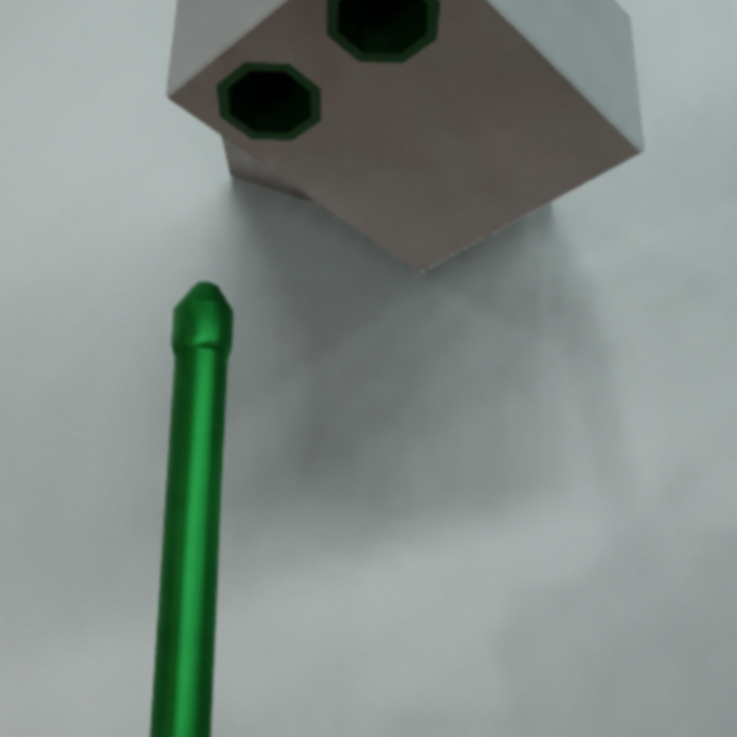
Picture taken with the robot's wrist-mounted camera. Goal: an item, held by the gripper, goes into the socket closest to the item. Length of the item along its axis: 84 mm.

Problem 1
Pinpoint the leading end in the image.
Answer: (205, 286)

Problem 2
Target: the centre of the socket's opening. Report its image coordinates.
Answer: (269, 102)

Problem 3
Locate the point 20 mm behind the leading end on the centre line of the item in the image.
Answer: (196, 461)

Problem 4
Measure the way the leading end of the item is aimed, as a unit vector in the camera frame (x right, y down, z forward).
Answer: [-0.01, -0.93, 0.36]

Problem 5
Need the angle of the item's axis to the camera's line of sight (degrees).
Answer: 57

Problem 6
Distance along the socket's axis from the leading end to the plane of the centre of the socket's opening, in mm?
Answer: 26.6 mm

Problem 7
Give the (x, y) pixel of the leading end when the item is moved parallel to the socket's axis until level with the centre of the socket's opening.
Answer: (223, 94)

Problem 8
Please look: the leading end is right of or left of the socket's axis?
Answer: left

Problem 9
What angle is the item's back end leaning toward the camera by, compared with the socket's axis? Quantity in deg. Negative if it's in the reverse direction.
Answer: -3

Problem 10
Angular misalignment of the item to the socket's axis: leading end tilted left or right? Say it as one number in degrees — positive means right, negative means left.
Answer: -2

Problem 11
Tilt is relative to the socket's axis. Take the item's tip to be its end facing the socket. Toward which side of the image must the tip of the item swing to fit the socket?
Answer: Right
